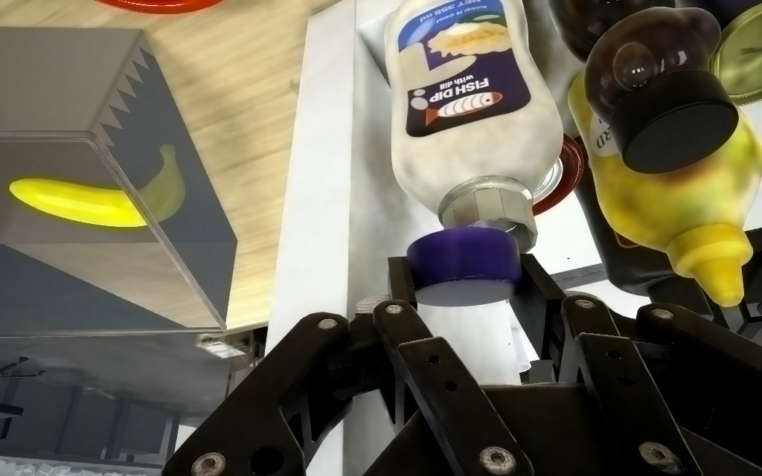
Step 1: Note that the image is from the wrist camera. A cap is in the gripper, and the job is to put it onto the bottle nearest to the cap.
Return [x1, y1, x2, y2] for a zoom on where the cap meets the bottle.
[290, 110, 570, 390]
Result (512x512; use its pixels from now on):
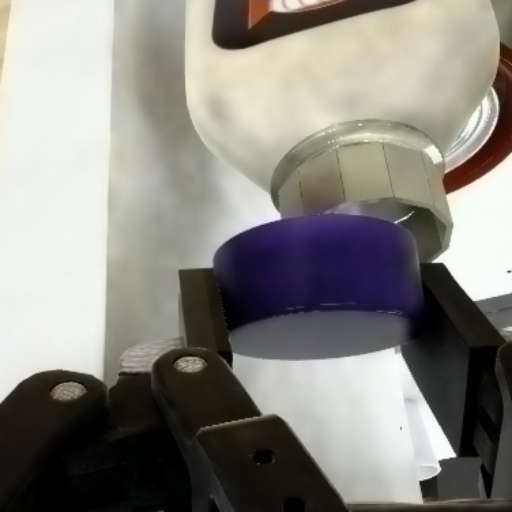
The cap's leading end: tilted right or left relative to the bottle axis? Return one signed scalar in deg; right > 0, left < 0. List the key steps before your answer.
Leading end at (310, 252)
10 mm back along its center line: (315, 300)
If it were straight, that would be at (317, 296)
The difference has a component of 2.5 px left
At about 5.18 px/mm, that's 2.5 / 5.18 = 0.5 mm
Its back end leans asin(0.5 / 10) = 3° that way, so its leading end points right
Final answer: 3
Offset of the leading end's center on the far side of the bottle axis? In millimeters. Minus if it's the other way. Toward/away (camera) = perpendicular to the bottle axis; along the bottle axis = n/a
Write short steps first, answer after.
Leading end at (310, 252), bottle at (367, 246)
Gap along the axis ≈ 7.7 mm
Pushed straight on, it lands at (306, 220)
Its miss has a component of 34.8 px toward the camera
Scale that way ≈ 2.51 px/mm
Offset = 34.8 / 2.51 = 13.9 mm
Final answer: -13.9
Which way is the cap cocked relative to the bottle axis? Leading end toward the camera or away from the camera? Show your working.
If it were straight, the cap would be seen about 59° from end-on
It's seen about 71° from end-on
Its back end leans 71 - 59 = 12° away from the camera, so its leading end points toward the camera
Final answer: Toward
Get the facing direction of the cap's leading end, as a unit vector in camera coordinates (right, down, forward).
[-0.03, -0.93, 0.36]
